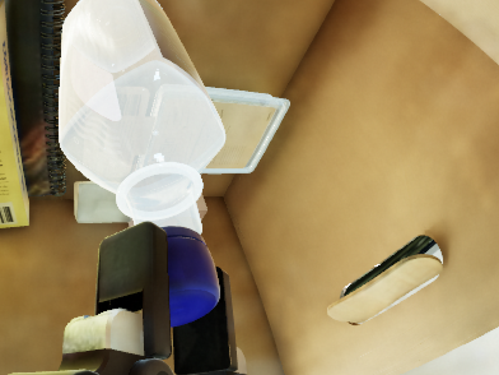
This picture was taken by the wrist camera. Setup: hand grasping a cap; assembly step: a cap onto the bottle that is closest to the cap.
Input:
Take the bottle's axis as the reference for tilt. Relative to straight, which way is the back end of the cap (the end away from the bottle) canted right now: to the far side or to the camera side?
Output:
Camera side
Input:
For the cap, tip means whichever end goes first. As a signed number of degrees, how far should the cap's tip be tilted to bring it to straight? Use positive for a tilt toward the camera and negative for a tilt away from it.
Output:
+7°
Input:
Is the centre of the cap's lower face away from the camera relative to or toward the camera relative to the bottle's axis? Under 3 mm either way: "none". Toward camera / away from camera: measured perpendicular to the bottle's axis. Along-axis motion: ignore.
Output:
none
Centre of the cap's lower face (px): (162, 253)
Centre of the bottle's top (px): (171, 235)
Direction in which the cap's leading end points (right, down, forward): [-0.21, -0.74, 0.64]
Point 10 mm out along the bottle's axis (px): (177, 261)
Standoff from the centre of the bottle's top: 5 mm
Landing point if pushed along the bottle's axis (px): (158, 239)
